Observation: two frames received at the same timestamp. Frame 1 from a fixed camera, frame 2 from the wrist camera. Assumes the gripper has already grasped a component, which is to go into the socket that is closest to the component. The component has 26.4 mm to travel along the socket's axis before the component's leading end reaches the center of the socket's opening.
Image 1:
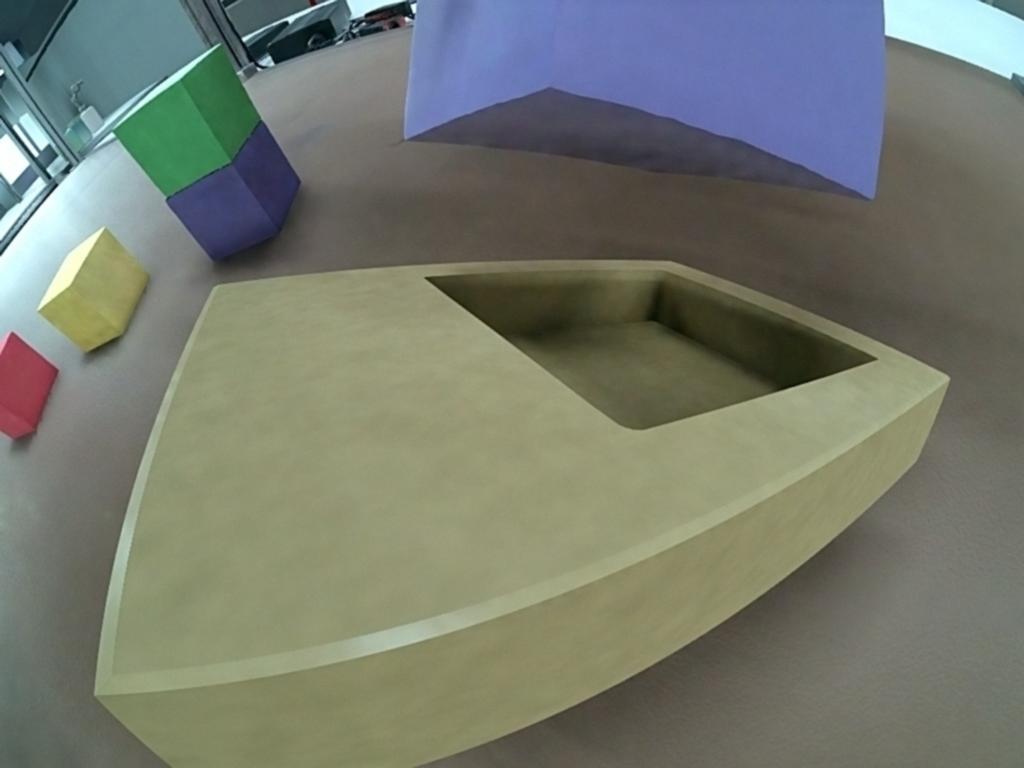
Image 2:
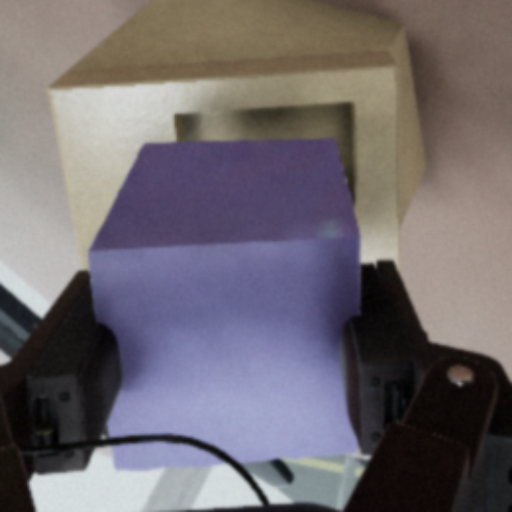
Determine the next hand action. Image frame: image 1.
Swing the component's back end 2° closer to the camera, pivoting on its leading end. Turn it 3° counterclockwise, as seen from its back end. Shift the component 7.8 mm right and 3.5 mm farther from the camera. Then slide it straight in.
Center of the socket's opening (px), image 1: (654, 310)
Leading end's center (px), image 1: (627, 152)
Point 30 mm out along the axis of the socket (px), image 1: (677, 139)
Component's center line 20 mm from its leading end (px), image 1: (637, 36)
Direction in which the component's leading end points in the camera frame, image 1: [-0.08, 0.92, 0.39]
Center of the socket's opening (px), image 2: (270, 186)
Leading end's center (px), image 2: (242, 221)
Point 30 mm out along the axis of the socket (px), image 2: (268, 233)
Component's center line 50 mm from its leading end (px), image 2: (233, 331)
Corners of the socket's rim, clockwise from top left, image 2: (172, 113), (355, 101), (360, 253), (192, 264)
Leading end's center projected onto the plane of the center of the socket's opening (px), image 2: (248, 181)
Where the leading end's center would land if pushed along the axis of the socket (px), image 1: (609, 308)

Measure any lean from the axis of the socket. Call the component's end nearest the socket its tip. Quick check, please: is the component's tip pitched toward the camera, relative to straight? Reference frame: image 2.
No

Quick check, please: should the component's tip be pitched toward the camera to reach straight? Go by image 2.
Yes
